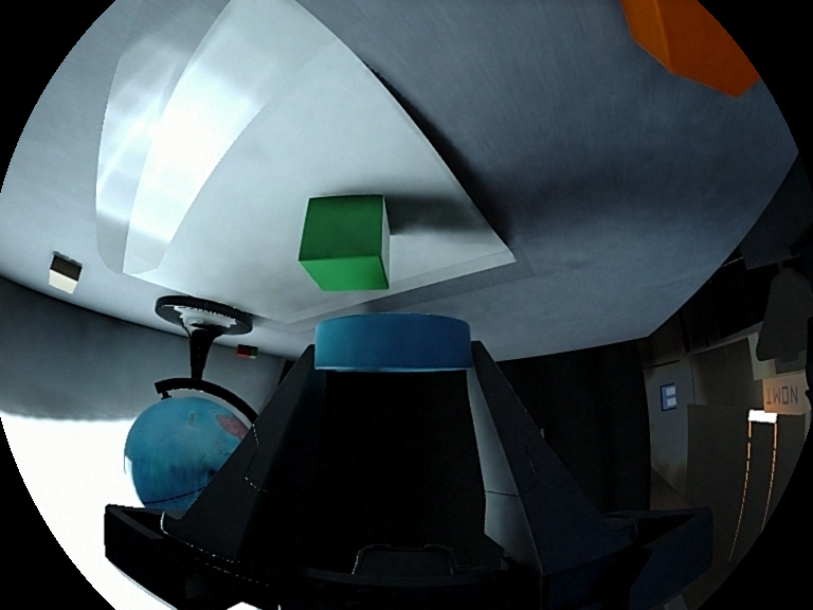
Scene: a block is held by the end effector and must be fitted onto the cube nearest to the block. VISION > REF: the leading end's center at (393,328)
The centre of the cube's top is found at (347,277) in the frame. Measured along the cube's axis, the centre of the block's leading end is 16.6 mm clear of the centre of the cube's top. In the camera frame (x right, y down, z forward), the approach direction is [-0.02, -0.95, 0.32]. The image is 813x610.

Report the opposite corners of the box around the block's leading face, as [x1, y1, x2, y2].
[316, 311, 470, 338]
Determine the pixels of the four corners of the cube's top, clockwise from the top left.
(295,261), (382,256), (390,290), (321,292)
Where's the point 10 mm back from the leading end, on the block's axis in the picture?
(393,358)
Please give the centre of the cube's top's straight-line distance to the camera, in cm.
10.0 cm
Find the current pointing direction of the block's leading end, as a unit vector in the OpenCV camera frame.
[-0.01, -0.97, 0.24]
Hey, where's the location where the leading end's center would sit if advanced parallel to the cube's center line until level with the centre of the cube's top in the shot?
(393,283)
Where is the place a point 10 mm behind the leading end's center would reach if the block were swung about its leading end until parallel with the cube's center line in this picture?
(393,357)
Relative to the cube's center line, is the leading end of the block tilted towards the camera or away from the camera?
towards
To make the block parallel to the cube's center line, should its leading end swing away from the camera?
yes
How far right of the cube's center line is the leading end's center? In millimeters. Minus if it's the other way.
16
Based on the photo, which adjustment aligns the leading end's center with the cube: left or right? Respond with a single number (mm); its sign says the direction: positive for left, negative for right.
16
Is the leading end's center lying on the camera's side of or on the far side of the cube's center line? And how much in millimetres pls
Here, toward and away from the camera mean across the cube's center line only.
far side, 4 mm
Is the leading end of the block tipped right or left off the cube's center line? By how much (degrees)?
left, 1°
